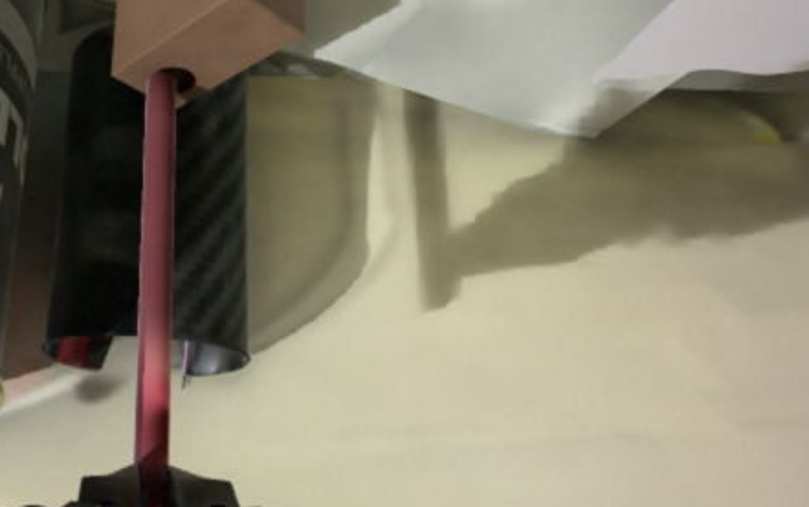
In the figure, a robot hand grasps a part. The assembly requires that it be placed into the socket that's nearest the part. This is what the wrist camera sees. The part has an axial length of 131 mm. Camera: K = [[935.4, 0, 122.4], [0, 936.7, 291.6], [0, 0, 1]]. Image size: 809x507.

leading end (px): (161, 78)
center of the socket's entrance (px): (174, 80)
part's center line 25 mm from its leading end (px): (159, 152)
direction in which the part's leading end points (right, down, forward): [0.04, -0.92, 0.38]
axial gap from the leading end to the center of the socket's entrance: 1.2 mm
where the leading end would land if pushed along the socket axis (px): (161, 75)
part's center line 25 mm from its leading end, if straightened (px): (157, 153)

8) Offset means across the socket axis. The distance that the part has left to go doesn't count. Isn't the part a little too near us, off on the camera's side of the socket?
Yes

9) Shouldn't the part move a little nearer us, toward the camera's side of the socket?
No

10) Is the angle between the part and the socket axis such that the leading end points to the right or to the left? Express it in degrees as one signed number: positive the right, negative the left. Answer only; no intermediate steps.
-1

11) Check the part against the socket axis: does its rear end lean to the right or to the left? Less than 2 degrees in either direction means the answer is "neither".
neither

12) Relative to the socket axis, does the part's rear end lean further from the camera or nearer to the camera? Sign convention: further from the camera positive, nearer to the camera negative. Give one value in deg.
0
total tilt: 1 degree
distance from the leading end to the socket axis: 4.3 mm
